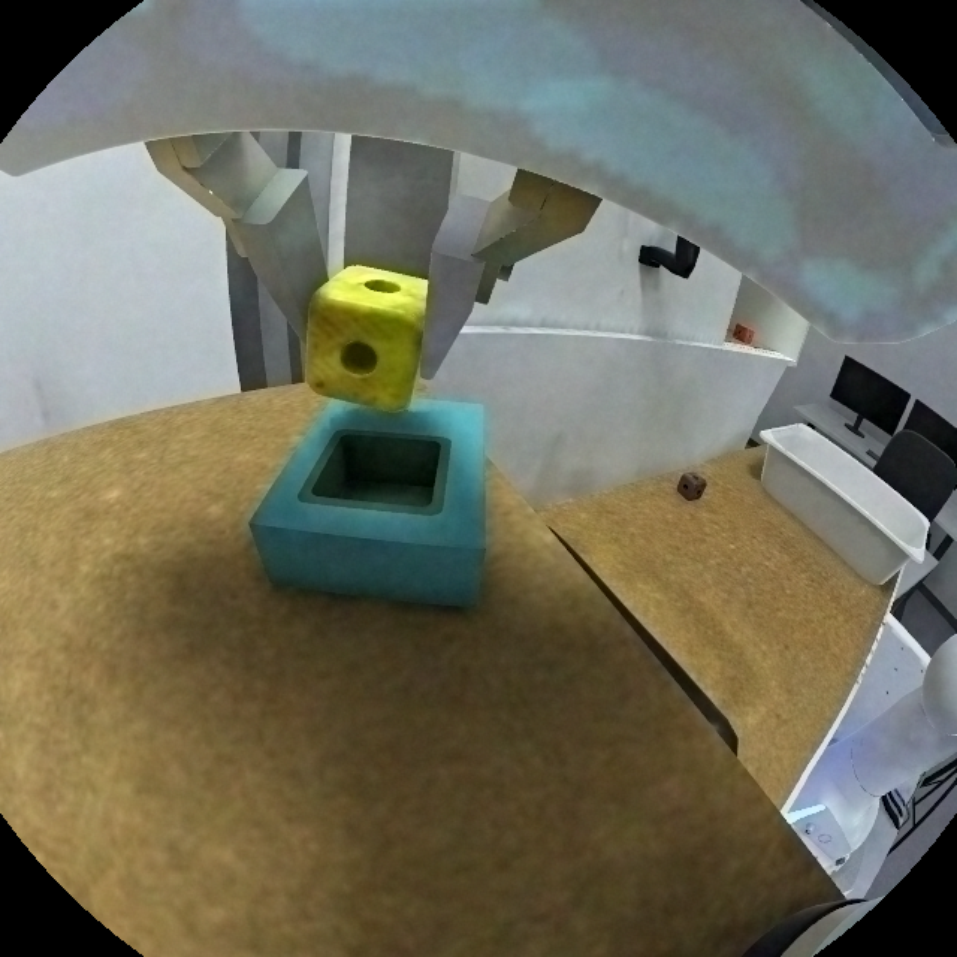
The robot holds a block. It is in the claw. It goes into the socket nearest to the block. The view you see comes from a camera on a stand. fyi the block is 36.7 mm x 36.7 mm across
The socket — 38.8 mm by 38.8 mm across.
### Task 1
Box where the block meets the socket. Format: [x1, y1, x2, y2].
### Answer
[210, 230, 570, 590]
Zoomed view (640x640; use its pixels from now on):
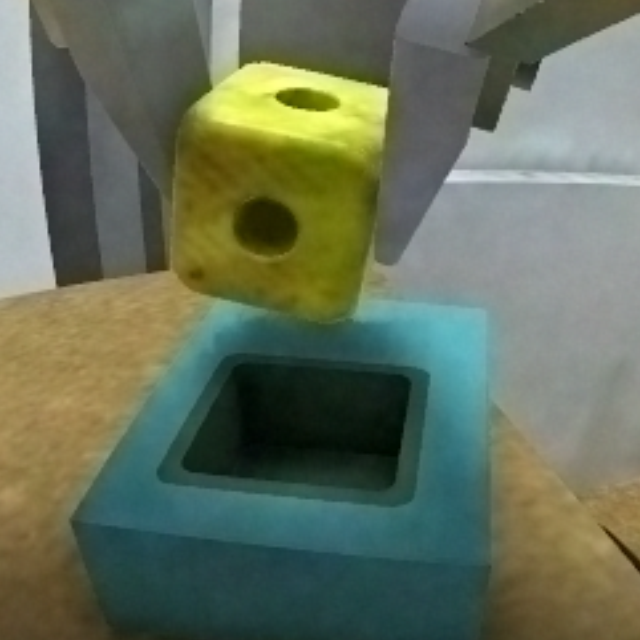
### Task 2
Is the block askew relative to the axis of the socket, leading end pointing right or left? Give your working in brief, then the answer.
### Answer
Leading end at [282, 264]
30 mm back along its center line: [302, 130]
If it were straight, that would be at [281, 121]
The difference has a component of 21.0 px right
At about 5.32 px/mm, that's 21.0 / 5.32 = 3.9 mm
Its back end leans asin(3.9 / 30) = 7° that way, so its leading end points left
So: Left
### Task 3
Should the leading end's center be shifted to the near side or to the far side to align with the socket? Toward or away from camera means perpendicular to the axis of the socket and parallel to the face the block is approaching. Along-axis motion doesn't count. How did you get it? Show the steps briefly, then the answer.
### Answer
Leading end at [282, 264], socket at [304, 418]
Gap along the axis ≈ 21.7 mm
Pushed straight in, it lands at [284, 356]
Its miss has a component of 62.8 px to the far side
Scale that way ≈ 2.54 px/mm
Offset = 62.8 / 2.54 = 24.7 mm
So: Near side
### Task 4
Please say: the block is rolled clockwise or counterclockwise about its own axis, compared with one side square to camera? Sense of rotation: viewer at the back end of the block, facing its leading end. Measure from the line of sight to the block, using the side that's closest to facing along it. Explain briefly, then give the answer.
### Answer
Across its leading end, its midline runs from [201, 246] to [365, 284]
Square to the camera, that would run from [197, 255] to [366, 274]
So it's rolled about 12° clockwise
So: Clockwise
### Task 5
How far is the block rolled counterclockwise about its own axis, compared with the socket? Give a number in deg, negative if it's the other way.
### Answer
-1
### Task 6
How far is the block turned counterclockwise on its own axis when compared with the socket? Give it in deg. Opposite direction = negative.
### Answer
-1
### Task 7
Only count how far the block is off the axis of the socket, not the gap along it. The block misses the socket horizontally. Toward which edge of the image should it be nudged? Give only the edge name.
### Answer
right
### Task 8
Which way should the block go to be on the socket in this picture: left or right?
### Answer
right
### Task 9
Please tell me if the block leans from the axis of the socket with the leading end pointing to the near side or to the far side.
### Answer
Far side
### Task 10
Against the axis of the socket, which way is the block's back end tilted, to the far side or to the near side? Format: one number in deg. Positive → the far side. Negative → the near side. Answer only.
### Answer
-11
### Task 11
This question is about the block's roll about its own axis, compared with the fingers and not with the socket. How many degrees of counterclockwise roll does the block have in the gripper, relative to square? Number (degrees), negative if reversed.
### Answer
2
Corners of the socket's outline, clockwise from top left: [237, 361], [412, 375], [393, 492], [176, 471]
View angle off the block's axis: 57°
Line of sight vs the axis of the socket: 56°
